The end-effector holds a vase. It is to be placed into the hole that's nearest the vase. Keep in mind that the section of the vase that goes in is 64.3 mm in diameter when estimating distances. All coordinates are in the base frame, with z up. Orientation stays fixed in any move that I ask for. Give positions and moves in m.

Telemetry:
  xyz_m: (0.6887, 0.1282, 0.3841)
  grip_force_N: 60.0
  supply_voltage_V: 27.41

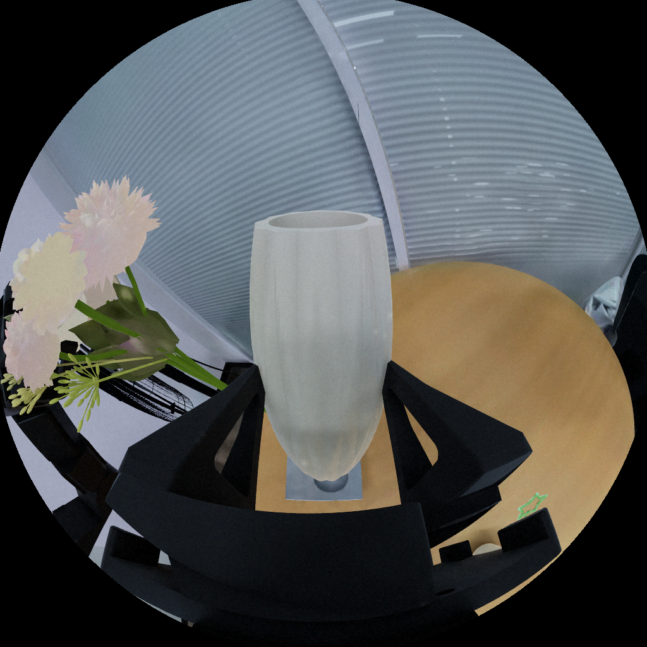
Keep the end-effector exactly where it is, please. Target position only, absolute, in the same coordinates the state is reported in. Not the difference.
(0.6887, 0.1282, 0.3841)
